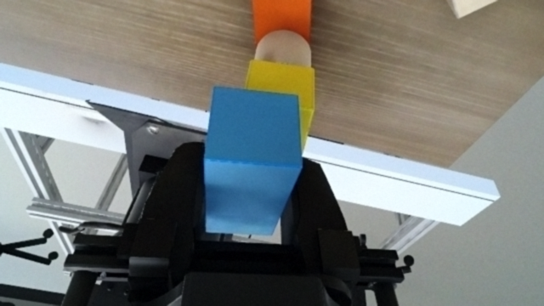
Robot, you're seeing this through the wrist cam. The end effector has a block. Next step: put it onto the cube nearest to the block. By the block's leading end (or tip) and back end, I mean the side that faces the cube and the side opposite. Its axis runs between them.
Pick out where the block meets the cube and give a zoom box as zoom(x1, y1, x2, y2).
zoom(160, 10, 360, 210)
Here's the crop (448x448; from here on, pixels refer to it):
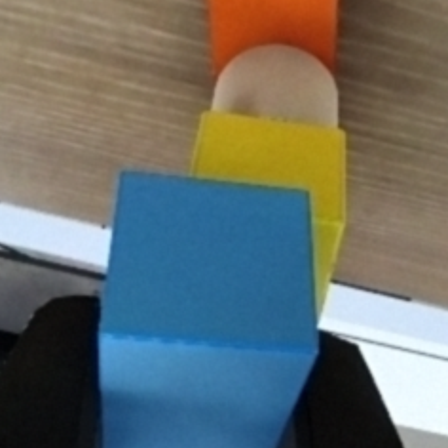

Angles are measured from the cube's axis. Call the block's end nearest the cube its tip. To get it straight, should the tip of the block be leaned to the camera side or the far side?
Lean it 8° to the far side.

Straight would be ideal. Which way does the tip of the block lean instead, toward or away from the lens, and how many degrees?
Toward the lens, 8°

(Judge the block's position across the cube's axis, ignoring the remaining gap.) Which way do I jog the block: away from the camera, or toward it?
toward

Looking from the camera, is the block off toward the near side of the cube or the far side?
Far side

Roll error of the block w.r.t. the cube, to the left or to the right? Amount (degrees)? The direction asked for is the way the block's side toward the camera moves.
right, 4°

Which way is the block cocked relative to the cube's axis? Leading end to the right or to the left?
left

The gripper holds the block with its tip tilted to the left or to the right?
The tip is tilted to the left.

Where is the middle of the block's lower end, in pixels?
(199, 292)

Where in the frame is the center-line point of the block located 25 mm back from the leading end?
(193, 413)

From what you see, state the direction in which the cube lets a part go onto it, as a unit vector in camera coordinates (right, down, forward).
[0.08, -0.75, 0.66]

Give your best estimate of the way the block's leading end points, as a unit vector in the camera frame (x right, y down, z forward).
[0.00, -0.84, 0.55]

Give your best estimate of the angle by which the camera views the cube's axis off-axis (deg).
45°

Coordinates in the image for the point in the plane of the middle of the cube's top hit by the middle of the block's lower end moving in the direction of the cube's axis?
(203, 270)
